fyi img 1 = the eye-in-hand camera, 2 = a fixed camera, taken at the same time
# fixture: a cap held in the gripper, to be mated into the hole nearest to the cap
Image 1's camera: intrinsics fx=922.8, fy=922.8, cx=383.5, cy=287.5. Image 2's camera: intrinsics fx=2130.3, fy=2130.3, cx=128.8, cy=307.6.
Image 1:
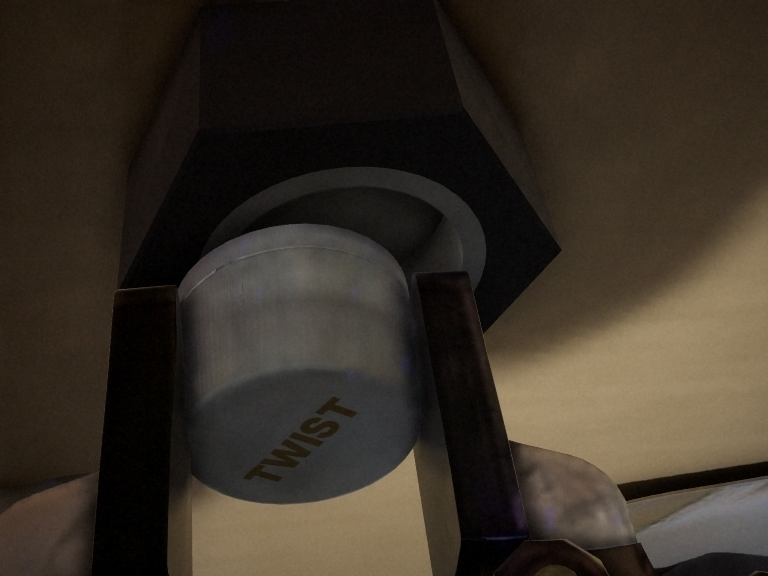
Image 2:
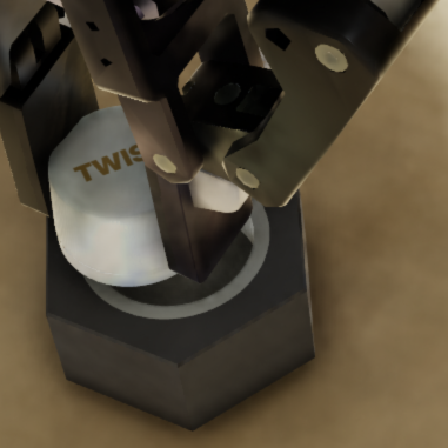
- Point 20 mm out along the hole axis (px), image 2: [160, 182]

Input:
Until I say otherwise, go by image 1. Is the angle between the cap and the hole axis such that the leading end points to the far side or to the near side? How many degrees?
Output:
2° to the far side
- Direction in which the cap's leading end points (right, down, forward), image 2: [0.11, 0.56, 0.82]
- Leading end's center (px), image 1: [291, 309]
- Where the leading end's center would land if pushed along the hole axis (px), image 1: [290, 289]
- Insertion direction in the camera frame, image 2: [0.14, 0.54, 0.83]
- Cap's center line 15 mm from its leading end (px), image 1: [299, 398]
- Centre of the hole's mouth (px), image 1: [343, 275]
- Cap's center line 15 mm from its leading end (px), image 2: [126, 179]
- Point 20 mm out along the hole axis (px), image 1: [358, 395]
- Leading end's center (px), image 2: [135, 224]
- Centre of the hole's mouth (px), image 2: [172, 239]

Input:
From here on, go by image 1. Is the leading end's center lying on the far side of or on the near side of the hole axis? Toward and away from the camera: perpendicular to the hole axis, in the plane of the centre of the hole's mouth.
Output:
Far side

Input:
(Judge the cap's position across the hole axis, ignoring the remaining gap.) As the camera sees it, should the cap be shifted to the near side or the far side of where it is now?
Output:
the near side
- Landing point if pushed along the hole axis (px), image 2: [137, 234]
